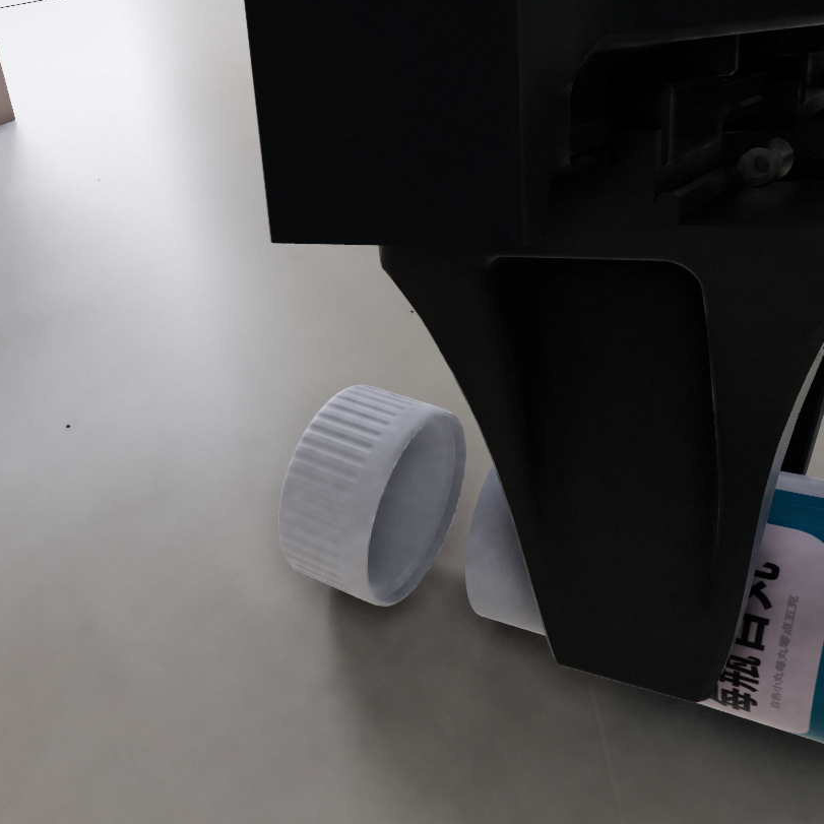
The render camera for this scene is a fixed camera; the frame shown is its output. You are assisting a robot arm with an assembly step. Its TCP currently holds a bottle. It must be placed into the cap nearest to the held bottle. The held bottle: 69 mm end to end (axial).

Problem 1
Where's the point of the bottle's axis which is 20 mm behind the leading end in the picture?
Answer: [621, 557]
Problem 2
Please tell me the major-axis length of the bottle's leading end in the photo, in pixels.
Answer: 180
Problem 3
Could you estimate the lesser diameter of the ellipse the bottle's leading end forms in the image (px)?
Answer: 63
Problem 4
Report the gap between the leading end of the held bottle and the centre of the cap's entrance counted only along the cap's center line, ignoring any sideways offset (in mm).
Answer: 13
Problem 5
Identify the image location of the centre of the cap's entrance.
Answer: [419, 510]
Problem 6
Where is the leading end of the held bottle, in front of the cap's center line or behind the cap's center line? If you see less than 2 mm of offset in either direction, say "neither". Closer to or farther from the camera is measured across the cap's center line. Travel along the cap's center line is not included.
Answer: behind
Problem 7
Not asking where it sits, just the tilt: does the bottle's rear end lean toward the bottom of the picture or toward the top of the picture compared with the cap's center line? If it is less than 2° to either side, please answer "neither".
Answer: up
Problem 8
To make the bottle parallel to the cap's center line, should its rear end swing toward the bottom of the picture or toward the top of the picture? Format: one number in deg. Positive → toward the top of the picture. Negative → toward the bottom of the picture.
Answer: -6
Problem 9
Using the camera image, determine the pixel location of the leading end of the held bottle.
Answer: [505, 528]
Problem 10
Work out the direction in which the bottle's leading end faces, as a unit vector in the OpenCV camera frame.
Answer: [-0.82, -0.18, 0.54]
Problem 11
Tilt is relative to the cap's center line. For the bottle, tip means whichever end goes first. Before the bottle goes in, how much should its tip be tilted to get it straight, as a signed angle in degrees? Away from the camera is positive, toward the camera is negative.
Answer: -4°
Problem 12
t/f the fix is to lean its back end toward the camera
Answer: false
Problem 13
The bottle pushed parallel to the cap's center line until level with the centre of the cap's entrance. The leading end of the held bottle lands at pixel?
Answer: [436, 503]
